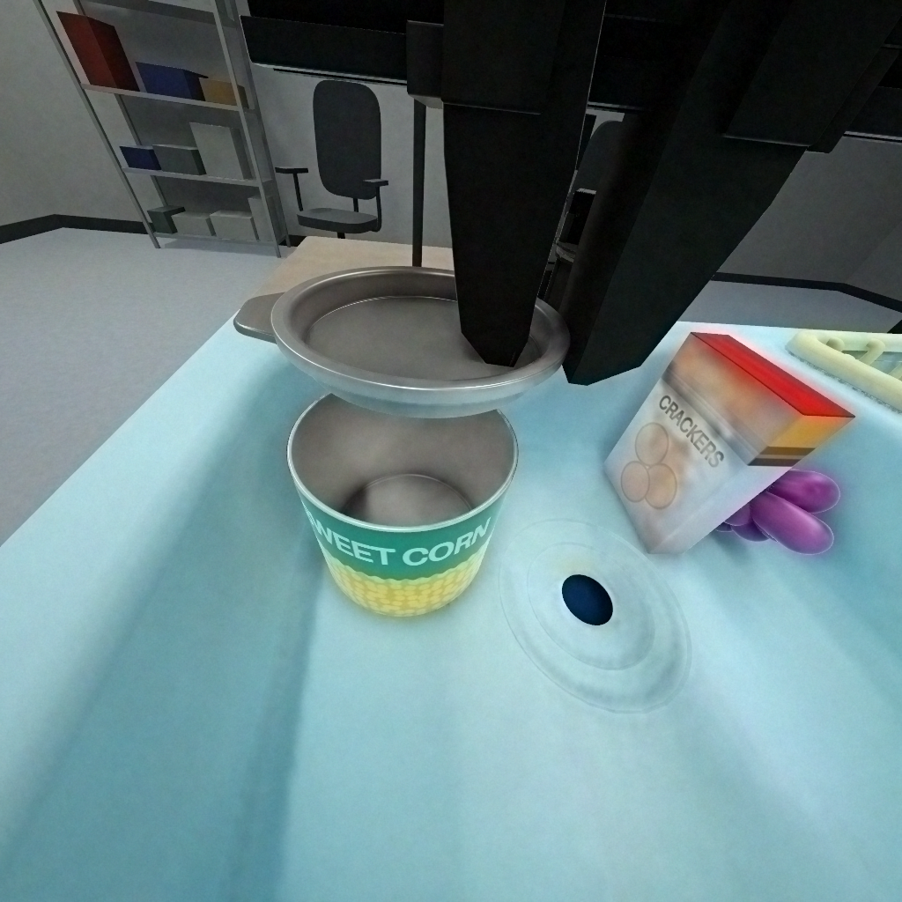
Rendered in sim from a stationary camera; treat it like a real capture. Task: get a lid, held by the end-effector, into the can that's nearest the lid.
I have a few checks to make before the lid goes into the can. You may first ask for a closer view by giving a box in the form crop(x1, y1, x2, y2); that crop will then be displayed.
crop(180, 220, 600, 640)
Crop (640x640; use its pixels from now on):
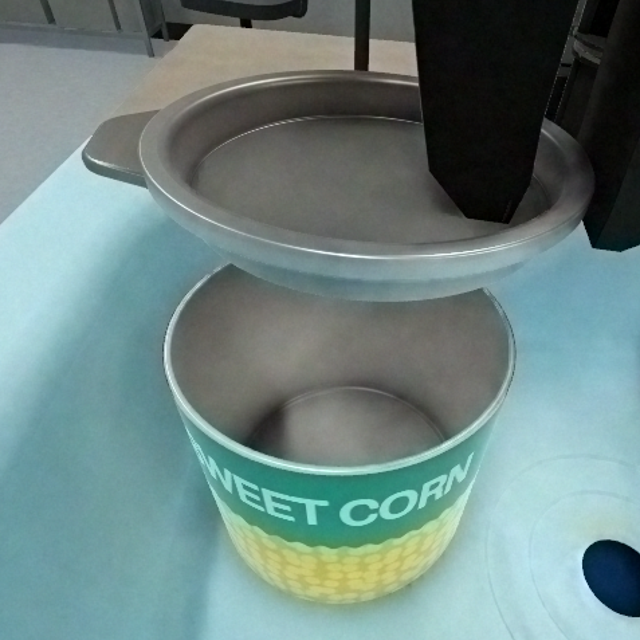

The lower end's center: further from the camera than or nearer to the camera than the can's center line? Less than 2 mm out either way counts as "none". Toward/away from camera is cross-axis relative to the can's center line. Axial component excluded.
Further

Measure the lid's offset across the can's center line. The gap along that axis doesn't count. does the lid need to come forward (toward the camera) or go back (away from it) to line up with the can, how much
forward, 7.1 mm
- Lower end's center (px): (375, 192)
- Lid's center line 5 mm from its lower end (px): (377, 160)
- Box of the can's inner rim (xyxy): [171, 235, 509, 466]
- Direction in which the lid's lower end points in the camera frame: [-0.09, 0.70, 0.71]
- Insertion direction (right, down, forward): [-0.10, 0.71, 0.70]
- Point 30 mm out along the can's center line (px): (349, 152)
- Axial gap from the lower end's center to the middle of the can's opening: 21.2 mm
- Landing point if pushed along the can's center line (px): (371, 298)
